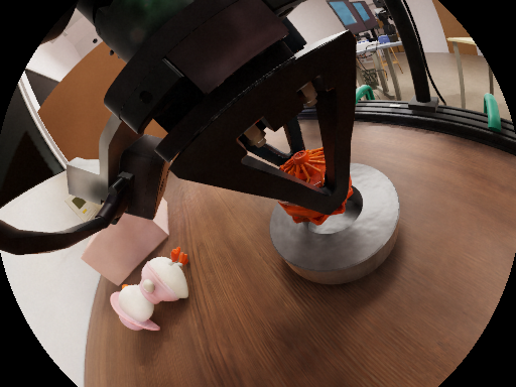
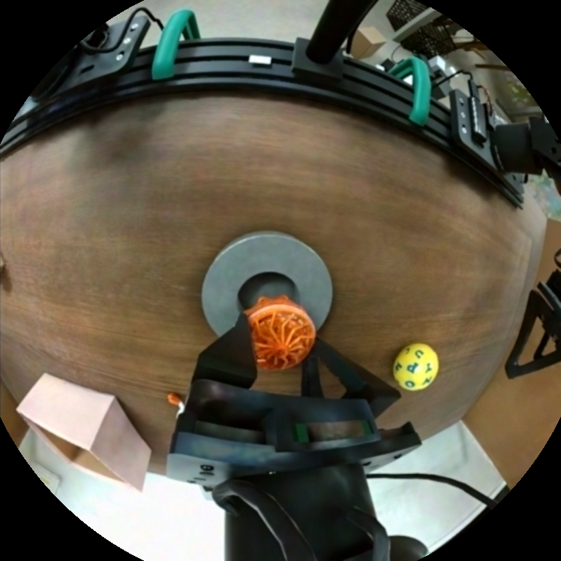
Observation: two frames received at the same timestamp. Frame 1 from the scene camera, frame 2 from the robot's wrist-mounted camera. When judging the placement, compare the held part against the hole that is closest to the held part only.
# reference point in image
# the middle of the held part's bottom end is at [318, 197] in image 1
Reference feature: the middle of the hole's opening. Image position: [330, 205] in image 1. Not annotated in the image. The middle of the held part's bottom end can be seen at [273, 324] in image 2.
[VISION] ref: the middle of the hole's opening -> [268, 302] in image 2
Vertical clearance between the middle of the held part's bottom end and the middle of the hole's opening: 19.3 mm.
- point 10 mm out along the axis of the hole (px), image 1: [327, 196]
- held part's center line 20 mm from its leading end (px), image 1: [309, 175]
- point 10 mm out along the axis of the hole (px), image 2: [270, 308]
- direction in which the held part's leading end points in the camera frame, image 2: [-0.15, -0.32, 0.94]
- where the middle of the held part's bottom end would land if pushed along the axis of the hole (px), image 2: [271, 312]
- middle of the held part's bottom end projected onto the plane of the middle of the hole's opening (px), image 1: [325, 214]
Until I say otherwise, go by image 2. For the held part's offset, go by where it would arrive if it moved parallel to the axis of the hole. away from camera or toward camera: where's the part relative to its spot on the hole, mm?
away from camera, 9.4 mm
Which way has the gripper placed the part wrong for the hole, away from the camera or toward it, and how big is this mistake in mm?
Away from the camera, 9.4 mm.
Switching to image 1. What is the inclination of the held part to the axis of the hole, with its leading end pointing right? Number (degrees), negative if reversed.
-1
